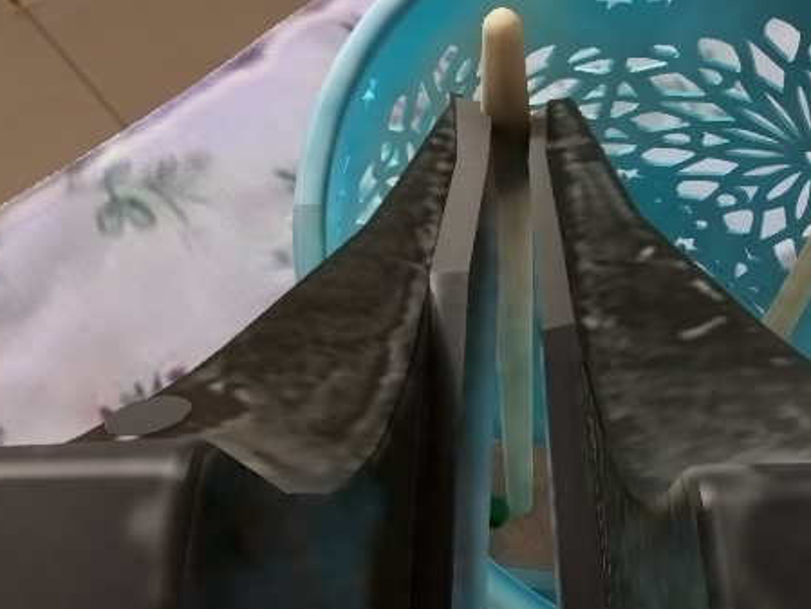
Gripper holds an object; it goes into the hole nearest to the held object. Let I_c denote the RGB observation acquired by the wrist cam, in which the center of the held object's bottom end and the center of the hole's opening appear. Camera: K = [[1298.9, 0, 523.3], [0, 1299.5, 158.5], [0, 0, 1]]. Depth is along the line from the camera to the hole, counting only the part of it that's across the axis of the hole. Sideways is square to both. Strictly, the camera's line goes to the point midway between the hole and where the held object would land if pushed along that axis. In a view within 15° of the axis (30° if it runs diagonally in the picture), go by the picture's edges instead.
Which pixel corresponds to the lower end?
(520, 503)
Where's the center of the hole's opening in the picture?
(493, 512)
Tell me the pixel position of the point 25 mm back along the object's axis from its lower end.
(519, 474)
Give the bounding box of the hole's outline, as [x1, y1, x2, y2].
[478, 497, 508, 527]
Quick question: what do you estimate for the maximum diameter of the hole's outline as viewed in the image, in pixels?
31
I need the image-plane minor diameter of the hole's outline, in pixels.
30
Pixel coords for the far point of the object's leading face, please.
(524, 491)
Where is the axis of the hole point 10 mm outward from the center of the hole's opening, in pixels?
(498, 500)
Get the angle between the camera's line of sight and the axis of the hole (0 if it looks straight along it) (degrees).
16
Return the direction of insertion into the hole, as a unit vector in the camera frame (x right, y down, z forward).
[-0.13, 0.50, 0.86]
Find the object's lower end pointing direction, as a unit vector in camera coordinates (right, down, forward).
[0.01, 0.47, 0.88]
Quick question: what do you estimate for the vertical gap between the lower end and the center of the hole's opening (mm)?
5.7
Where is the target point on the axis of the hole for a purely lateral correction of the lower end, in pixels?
(496, 505)
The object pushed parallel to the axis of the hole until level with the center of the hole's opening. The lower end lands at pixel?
(516, 510)
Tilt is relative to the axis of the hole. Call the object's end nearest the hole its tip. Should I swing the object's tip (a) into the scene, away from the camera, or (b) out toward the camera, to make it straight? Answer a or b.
b
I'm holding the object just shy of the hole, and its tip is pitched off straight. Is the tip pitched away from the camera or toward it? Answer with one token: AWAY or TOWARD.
AWAY
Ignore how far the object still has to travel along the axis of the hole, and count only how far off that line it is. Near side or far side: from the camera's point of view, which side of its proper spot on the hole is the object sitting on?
Far side
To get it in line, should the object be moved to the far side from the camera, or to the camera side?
To the camera side, 2.7 mm.
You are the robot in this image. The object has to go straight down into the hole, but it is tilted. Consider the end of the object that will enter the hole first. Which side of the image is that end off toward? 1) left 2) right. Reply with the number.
2
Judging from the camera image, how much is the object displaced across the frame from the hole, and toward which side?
4.7 mm toward the right
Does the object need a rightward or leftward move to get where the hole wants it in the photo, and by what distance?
Leftward, 4.7 mm
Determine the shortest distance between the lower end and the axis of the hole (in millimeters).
5.4
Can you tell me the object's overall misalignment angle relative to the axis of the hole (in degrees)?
8
